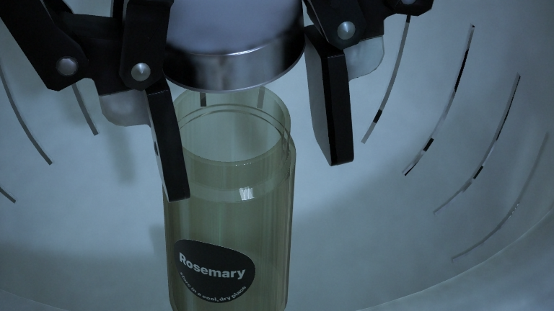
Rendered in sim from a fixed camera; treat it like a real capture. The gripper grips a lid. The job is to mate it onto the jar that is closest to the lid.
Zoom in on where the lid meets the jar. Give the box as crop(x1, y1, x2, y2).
crop(110, 0, 380, 270)
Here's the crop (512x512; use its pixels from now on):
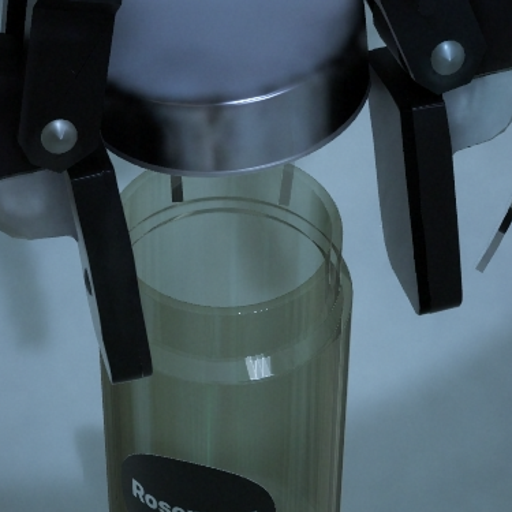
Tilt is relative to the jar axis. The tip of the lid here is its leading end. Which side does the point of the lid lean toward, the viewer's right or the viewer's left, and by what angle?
The viewer's right, 6°
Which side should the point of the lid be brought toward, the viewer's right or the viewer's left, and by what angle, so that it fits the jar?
The viewer's left, 6°
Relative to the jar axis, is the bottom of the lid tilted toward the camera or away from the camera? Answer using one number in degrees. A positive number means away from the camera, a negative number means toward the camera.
-5
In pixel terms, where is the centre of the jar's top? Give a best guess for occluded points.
(224, 228)
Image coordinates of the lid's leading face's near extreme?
(225, 179)
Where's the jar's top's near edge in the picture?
(224, 314)
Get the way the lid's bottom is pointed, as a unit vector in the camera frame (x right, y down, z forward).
[0.08, 0.75, 0.66]
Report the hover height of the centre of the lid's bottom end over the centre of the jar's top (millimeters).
30 mm
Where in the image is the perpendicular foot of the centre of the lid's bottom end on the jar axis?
(224, 85)
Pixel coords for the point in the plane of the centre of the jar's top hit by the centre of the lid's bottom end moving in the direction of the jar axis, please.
(226, 230)
